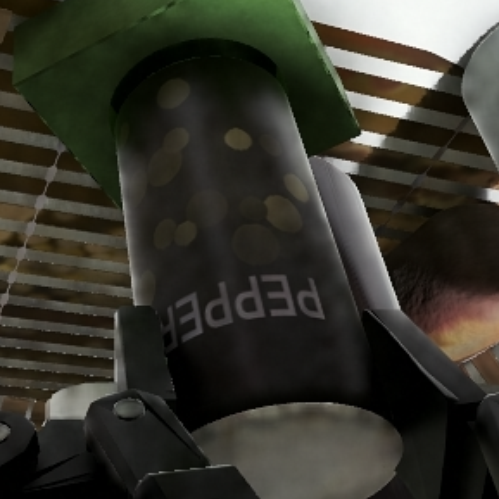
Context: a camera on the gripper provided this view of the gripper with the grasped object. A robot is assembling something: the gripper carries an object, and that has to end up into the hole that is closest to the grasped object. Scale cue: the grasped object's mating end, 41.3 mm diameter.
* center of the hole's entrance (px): [197, 111]
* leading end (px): [200, 119]
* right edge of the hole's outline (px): [287, 91]
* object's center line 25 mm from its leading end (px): [218, 195]
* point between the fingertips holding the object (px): [252, 349]
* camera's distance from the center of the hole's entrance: 21.1 cm
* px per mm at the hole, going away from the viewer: 3.2
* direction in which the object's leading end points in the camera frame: [-0.07, -0.71, 0.71]
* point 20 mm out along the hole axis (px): [210, 169]
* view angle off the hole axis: 41 degrees
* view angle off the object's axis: 43 degrees
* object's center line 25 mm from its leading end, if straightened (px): [215, 194]
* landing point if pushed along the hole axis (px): [199, 117]
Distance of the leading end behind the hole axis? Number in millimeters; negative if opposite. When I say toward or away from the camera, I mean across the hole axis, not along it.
2.0
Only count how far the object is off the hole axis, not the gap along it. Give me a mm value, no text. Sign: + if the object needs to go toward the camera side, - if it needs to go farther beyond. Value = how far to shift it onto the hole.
2.0
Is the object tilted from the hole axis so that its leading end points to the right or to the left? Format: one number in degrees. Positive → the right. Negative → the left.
-1
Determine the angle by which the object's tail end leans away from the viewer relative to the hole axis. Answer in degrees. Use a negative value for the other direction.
1
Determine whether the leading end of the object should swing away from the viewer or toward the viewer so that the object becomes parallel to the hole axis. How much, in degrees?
1 degree away
